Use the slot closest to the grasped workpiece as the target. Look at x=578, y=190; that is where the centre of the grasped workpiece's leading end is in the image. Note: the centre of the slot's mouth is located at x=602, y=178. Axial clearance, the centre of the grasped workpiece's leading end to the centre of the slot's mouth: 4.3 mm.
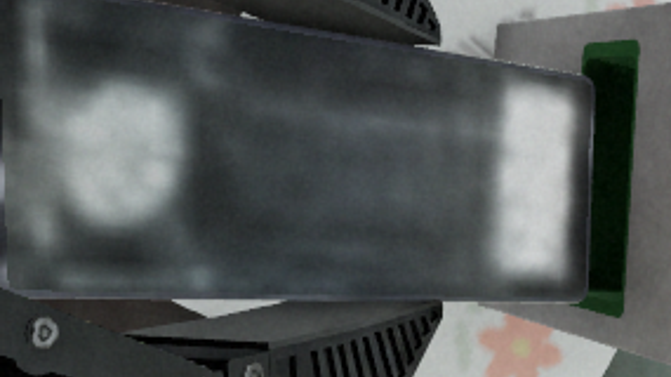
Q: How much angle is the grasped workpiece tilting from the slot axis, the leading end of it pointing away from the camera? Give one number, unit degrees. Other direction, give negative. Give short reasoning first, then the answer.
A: If it were straight, the grasped workpiece would be seen about 56° from end-on
It's seen about 65° from end-on
Its rear end leans 65 - 56 = 9° further from the camera, so its leading end points nearer to the camera
Answer: -9
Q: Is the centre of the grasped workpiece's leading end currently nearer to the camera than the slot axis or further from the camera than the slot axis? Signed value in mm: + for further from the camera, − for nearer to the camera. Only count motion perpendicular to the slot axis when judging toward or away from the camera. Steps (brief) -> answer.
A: Leading end at x=578, y=190, slot at x=602, y=178
Gap along the axis ≈ 4.3 mm
Pushed straight in, it lands at x=593, y=192
Its miss has a component of 8.1 px further from the camera
Scale that way ≈ 2.34 px/mm
Offset = 8.1 / 2.34 = 3.5 mm
Answer: 3.5
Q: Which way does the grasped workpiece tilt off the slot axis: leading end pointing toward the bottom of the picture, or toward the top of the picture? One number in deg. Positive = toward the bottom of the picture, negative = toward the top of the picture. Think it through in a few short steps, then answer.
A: Leading end at x=578, y=190
50 mm back along its center line: x=363, y=171
If it were straight, that would be at x=374, y=166
The difference has a component of 6.4 px toward the bottom of the picture
At about 4.82 px/mm, that's 6.4 / 4.82 = 1.3 mm
Its rear end leans asin(1.3 / 50) = 1° that way, so its leading end points toward the top of the picture
Answer: -1
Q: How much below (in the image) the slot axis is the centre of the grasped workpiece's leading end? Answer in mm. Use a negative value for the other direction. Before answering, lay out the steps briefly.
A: Leading end at x=578, y=190, slot at x=602, y=178
Gap along the axis ≈ 4.3 mm
Pushed straight in, it lands at x=593, y=192
Its miss has a component of 14.6 px toward the bottom of the picture
Scale that way ≈ 4.09 px/mm
Offset = 14.6 / 4.09 = 3.6 mm
Answer: 3.6
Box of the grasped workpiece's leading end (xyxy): [558, 79, 597, 299]
